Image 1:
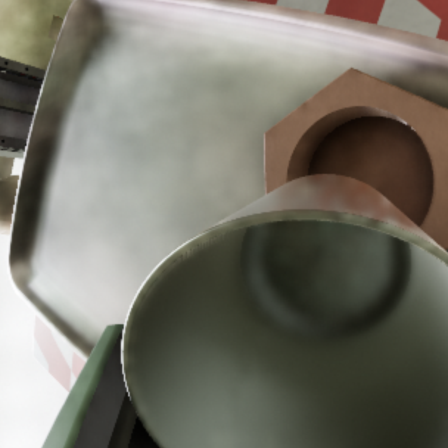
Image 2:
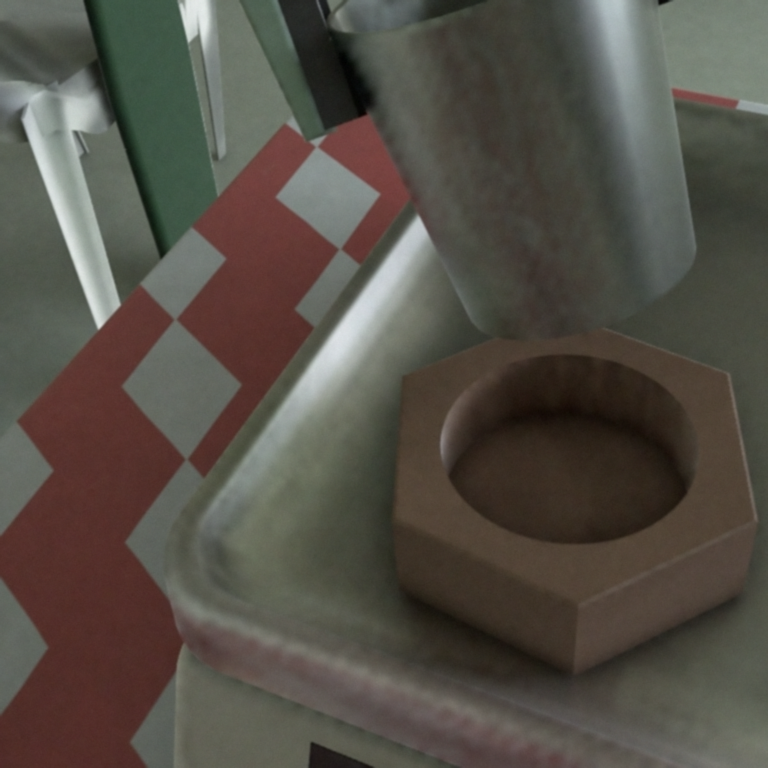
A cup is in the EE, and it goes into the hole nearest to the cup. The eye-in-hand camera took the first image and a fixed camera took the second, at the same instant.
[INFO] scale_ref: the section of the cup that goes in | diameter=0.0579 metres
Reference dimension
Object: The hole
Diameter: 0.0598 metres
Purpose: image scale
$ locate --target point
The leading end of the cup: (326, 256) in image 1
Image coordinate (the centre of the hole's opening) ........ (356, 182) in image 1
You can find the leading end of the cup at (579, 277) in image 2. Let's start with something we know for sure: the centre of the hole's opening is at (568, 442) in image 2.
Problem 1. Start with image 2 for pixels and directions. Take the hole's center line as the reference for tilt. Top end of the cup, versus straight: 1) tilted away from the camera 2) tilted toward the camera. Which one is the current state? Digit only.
1
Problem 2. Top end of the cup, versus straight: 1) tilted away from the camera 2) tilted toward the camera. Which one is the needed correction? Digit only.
2
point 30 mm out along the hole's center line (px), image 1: (329, 178)
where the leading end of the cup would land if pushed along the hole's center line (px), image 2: (574, 367)
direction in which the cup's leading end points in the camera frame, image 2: [0.35, 0.82, 0.46]
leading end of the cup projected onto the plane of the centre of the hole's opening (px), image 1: (353, 247)
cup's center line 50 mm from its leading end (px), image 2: (515, 77)
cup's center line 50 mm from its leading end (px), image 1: (318, 333)
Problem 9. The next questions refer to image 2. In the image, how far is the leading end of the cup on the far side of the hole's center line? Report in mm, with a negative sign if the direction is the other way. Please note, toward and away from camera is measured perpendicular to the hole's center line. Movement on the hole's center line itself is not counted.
25
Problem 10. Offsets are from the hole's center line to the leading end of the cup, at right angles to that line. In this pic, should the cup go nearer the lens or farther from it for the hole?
Nearer
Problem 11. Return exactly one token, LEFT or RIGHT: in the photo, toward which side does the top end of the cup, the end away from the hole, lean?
LEFT
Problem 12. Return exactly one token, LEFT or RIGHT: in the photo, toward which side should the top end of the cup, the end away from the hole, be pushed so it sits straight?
RIGHT
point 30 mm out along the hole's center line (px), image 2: (573, 349)
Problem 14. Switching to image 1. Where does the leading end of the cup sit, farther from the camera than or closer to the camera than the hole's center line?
farther
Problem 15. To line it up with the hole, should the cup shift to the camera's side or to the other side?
the camera's side
